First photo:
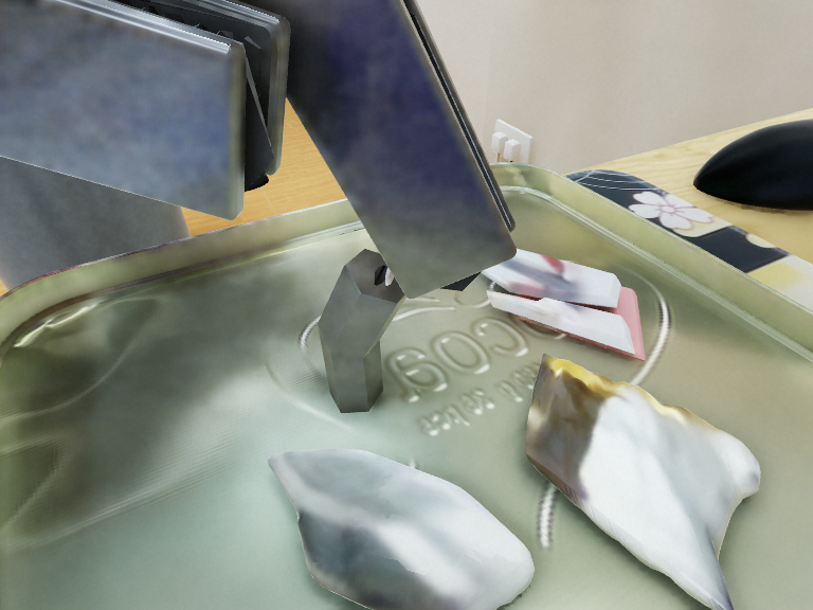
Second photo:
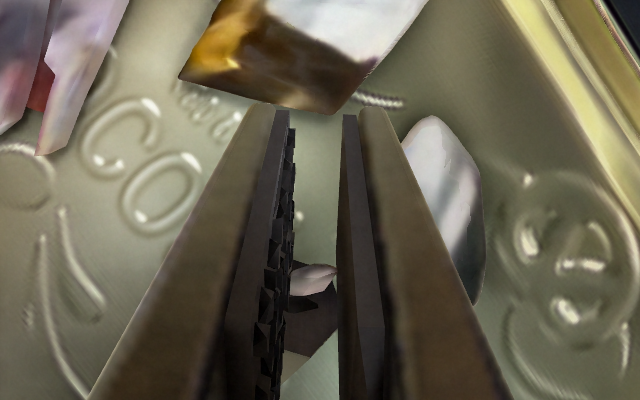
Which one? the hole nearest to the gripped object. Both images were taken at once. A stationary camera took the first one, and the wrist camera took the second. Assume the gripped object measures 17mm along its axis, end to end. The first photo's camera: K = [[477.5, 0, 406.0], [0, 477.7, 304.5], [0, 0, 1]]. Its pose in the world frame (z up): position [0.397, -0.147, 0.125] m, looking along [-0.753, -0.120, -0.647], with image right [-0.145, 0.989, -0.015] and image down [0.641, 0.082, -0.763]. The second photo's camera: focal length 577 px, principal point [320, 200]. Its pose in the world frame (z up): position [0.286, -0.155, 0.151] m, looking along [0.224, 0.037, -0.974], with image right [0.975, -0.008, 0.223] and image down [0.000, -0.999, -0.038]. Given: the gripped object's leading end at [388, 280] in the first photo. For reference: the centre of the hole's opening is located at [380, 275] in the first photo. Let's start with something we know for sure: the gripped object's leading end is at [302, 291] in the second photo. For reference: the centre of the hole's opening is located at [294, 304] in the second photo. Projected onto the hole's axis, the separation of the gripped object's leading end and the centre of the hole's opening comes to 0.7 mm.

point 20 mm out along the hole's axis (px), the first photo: [412, 215]
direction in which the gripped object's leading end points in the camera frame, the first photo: [-0.29, 0.74, 0.61]
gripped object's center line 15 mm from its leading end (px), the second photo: [315, 271]
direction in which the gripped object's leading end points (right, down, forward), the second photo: [-0.16, 0.34, 0.93]
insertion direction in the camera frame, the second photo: [-0.26, 0.46, 0.85]
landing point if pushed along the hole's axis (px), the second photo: [301, 292]
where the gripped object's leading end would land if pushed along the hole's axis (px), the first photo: [387, 282]

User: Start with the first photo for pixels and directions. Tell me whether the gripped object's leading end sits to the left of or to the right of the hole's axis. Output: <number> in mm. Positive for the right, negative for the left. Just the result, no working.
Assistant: 2.3

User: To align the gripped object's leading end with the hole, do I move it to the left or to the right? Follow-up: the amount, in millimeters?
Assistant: left, 2.3 mm

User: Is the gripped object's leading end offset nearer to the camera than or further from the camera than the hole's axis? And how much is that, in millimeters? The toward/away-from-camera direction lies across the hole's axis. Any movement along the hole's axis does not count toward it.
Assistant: nearer, 1.1 mm

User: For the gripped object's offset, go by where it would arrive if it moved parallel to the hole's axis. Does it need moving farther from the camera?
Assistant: Yes.

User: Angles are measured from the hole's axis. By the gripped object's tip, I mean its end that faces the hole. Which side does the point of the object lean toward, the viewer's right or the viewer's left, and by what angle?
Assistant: The viewer's right, 8°

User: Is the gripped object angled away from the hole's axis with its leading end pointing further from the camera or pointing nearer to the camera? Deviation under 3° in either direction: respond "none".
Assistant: nearer

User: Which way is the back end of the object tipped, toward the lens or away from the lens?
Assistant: Away from the lens

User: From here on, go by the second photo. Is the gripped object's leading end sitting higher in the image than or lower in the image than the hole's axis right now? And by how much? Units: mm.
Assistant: higher, 2.3 mm

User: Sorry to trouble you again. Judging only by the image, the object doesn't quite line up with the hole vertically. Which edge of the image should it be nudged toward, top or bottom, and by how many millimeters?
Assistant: Bottom, 2.3 mm
